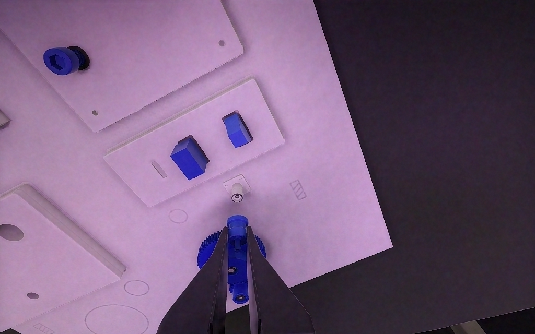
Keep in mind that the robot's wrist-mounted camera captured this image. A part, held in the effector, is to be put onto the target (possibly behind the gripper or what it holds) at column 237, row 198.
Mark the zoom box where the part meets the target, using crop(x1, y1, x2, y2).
crop(200, 180, 300, 280)
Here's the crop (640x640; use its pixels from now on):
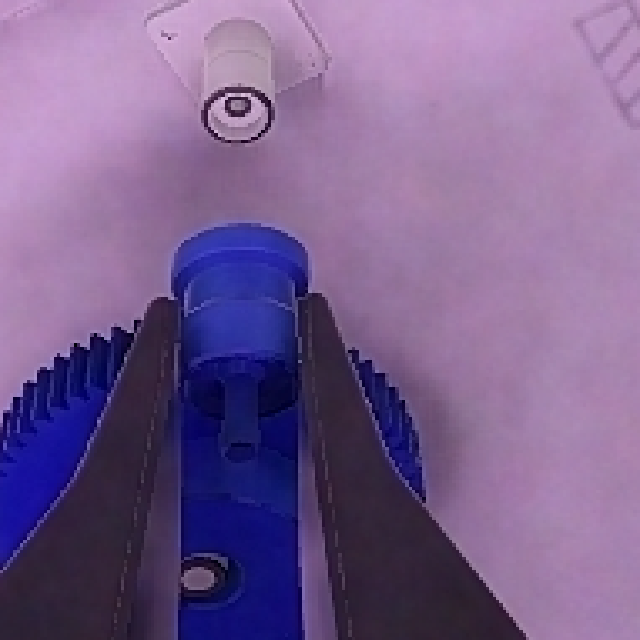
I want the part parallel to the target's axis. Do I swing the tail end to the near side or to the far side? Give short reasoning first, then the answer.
Leading end at [240, 261]
20 mm back along its center line: [240, 432]
If it were straight, that would be at [240, 398]
The difference has a component of 39.1 px to the far side
At about 7.49 px/mm, that's 39.1 / 7.49 = 5.2 mm
Its tail end leans asin(5.2 / 20) = 15° that way, so its leading end points to the near side
So: near side
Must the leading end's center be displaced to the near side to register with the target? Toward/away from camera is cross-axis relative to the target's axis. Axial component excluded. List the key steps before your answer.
Leading end at [240, 261], target at [238, 117]
Gap along the axis ≈ 21.3 mm
Pushed straight on, it lands at [240, 142]
Its miss has a component of 24.9 px to the far side
Scale that way ≈ 6.91 px/mm
Offset = 24.9 / 6.91 = 3.6 mm
So: yes
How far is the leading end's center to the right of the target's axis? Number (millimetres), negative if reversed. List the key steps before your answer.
Leading end at [240, 261], target at [238, 117]
Gap along the axis ≈ 21.3 mm
Pushed straight on, it lands at [240, 142]
Its miss has a component of 2.7 px right
Scale that way ≈ 8.59 px/mm
Offset = 2.7 / 8.59 = 0.3 mm
So: 0.3
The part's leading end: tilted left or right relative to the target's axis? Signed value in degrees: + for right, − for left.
0
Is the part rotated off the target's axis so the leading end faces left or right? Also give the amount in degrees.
0°
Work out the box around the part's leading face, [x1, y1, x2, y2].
[170, 220, 310, 299]
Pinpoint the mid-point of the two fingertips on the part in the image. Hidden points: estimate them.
[246, 342]
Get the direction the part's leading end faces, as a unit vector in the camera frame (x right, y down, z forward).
[-0.08, -0.70, 0.71]
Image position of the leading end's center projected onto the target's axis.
[237, 235]
